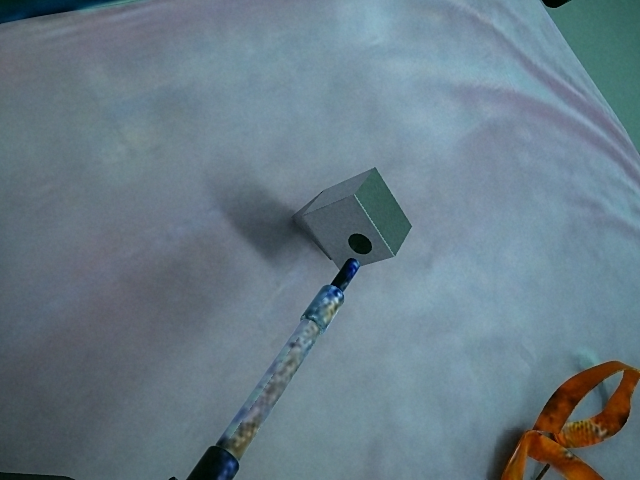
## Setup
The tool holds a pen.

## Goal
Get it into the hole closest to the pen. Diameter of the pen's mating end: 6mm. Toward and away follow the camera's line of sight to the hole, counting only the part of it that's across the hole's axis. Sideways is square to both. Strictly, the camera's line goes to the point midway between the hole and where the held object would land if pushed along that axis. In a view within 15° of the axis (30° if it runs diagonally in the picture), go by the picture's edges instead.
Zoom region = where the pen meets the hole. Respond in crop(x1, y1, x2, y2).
crop(290, 200, 410, 320)
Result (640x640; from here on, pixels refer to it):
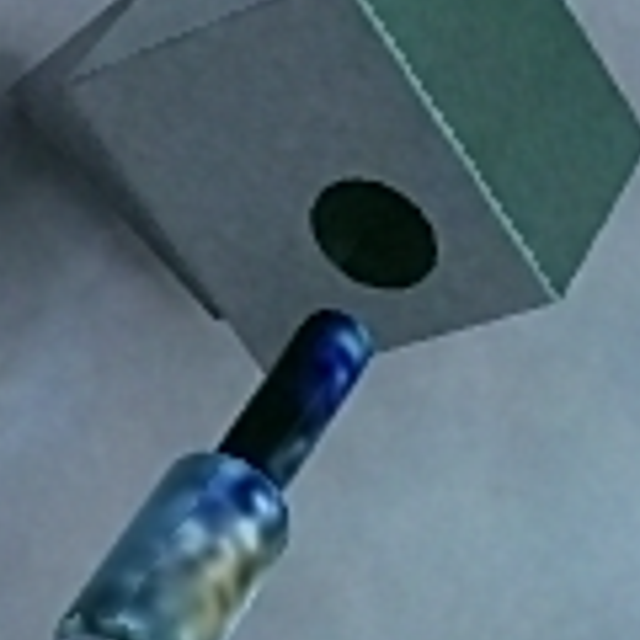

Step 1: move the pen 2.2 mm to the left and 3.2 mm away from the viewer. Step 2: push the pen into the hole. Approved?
Yes. It's already straight, so go ahead.
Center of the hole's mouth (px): (373, 235)
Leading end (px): (341, 334)
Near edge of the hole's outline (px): (401, 192)
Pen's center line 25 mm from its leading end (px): (195, 552)
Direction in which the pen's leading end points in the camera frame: [0.45, -0.58, 0.68]
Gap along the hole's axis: 14.6 mm
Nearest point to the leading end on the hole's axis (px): (301, 343)
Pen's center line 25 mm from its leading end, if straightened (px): (201, 548)
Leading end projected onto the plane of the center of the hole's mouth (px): (412, 225)
